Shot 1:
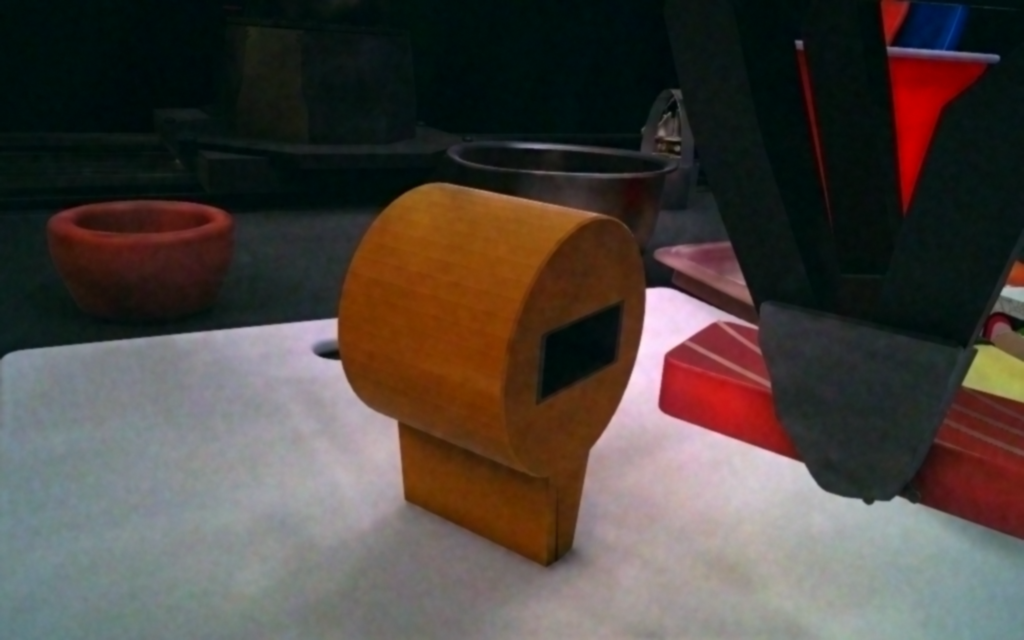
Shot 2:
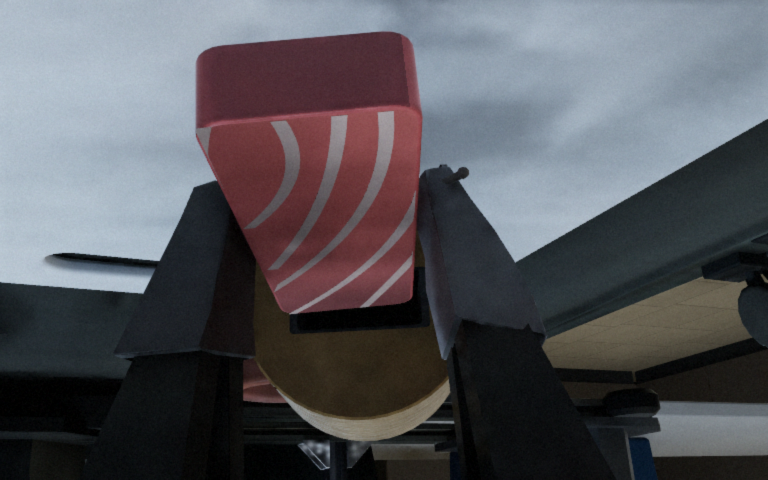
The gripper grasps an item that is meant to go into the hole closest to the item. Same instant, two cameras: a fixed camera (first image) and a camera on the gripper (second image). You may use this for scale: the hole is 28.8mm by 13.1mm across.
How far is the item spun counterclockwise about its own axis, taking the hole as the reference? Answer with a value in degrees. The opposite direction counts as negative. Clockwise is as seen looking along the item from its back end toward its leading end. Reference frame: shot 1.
3

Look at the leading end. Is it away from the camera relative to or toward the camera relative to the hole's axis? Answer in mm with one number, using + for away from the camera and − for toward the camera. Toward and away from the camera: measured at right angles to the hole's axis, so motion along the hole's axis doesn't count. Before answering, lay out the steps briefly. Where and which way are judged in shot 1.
Shot 1: leading end at (685, 361), hole at (582, 349)
Shot 2: leading end at (345, 284), hole at (358, 299)
Let g be the gap along the axis, d the offset away from shot 1's camera, and s the offset downward in shot 1
s ≈ -3.5 mm
In shot 1 it looks 19.4 mm out along the axis: 0.89 g + 0.46 d + 0.01 s = 19.4
In shot 2 it looks -2.1 mm across the axis (right is positive): -0.87 d + 0.5 s = -2.1
Solving: g = 21.6 mm, d = 0.4 mm
=> 0.4

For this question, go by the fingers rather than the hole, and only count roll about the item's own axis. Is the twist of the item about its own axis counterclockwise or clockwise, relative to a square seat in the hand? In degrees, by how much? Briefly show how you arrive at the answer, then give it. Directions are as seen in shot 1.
Across its leading end, its midline runs from (682, 386) to (689, 335)
Square in the fingers, that would run from (681, 386) to (690, 335)
So it's rolled about 2° counterclockwise
=> Counterclockwise, 2°

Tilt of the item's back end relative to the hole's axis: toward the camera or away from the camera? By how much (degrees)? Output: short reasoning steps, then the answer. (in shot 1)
If it were straight, the item would be seen about 69° from end-on
It's seen about 70° from end-on
Its back end leans 70 - 69 = 1° away from the camera, so its leading end points toward the camera
=> Away, 1°

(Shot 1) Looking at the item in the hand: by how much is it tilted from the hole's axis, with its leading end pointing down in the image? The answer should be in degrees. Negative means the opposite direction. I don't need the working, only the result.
-1
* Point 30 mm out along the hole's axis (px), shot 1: (721, 391)
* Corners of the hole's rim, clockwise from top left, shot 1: (546, 336), (620, 304), (614, 360), (540, 399)
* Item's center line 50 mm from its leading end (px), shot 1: (973, 450)
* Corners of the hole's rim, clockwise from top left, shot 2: (296, 276), (418, 270), (422, 324), (297, 330)
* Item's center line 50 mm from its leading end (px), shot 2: (323, 174)
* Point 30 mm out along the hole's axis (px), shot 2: (351, 256)
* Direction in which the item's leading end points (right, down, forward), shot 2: [0.02, 0.37, 0.93]
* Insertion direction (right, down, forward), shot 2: [0.02, 0.36, 0.93]
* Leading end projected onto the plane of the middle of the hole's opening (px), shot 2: (352, 313)
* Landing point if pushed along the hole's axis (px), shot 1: (588, 333)
